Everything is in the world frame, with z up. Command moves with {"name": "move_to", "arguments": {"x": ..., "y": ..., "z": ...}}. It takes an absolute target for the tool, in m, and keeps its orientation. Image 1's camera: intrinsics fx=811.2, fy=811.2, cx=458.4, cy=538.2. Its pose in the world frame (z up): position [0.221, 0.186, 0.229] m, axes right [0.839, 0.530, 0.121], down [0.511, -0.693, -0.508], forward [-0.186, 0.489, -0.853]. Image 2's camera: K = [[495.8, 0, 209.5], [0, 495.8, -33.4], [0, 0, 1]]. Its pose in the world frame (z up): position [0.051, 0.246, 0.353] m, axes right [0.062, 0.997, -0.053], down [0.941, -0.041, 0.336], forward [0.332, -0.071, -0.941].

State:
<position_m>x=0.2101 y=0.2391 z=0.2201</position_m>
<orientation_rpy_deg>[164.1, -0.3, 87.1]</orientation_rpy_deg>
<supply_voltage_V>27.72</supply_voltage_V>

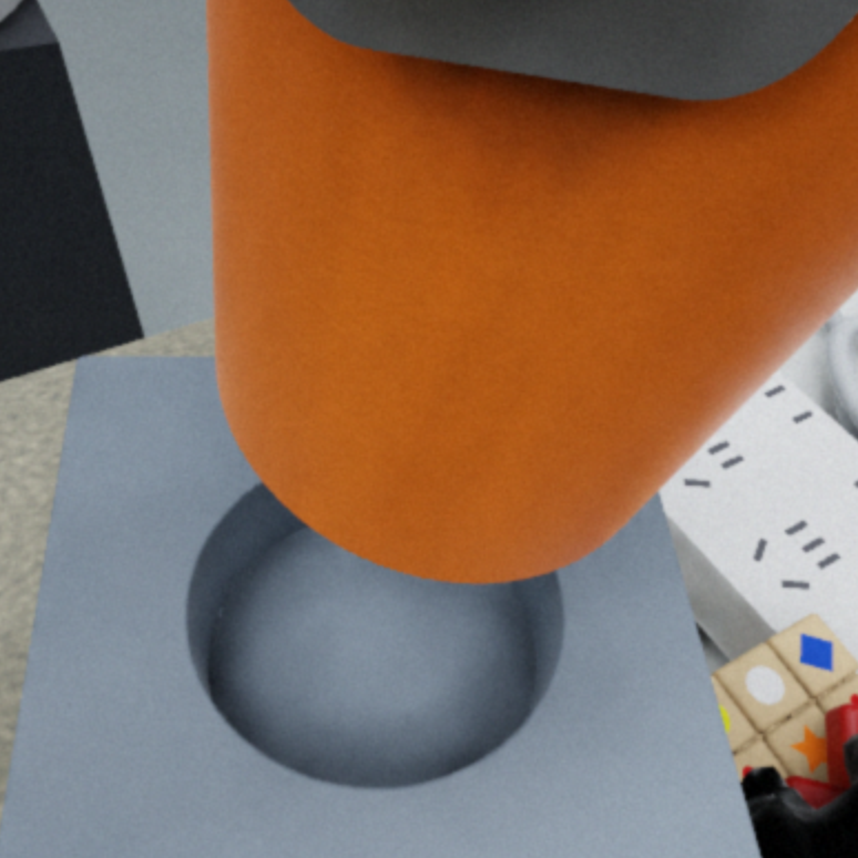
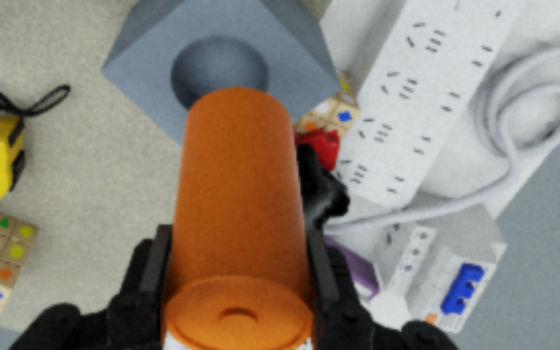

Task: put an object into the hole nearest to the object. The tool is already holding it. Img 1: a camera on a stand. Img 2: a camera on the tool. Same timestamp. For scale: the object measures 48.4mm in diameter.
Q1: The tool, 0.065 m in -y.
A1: {"name": "move_to", "arguments": {"x": 0.2101, "y": 0.1741, "z": 0.2201}}

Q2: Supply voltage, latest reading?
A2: 27.72 V
